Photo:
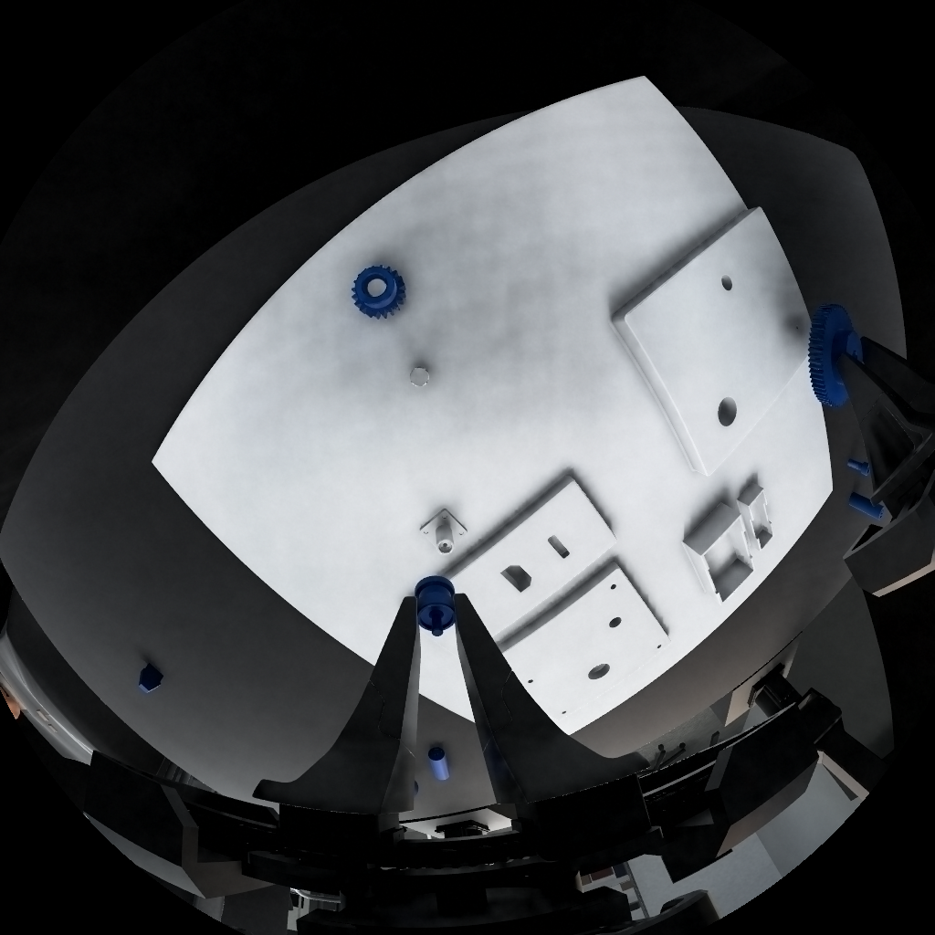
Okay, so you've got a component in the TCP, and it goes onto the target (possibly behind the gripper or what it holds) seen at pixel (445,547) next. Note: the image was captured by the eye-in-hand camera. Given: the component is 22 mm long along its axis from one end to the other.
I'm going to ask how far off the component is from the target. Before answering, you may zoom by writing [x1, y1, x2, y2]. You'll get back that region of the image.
[370, 500, 520, 650]
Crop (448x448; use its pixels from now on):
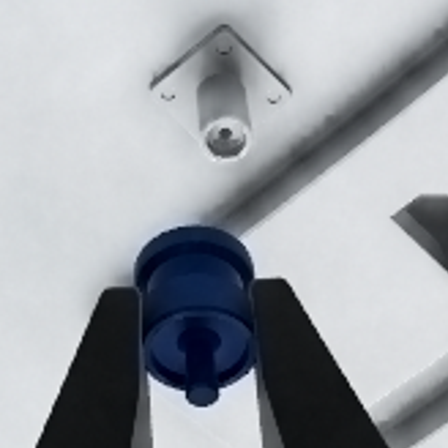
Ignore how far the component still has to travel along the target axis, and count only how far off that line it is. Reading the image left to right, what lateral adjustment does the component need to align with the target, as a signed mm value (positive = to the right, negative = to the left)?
+6.0 mm
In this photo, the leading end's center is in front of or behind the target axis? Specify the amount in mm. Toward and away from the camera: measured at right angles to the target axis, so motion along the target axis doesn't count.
in front, 3.2 mm
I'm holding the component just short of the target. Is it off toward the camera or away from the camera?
It's off toward the camera.
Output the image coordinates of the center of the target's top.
(226,140)
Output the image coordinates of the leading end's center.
(193,270)
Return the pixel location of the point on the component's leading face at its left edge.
(134,274)
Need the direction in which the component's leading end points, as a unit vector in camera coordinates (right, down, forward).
[-0.12, -0.32, 0.94]
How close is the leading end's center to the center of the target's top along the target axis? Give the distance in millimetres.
36.9 mm
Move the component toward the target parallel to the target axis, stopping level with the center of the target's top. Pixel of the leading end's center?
(185,125)
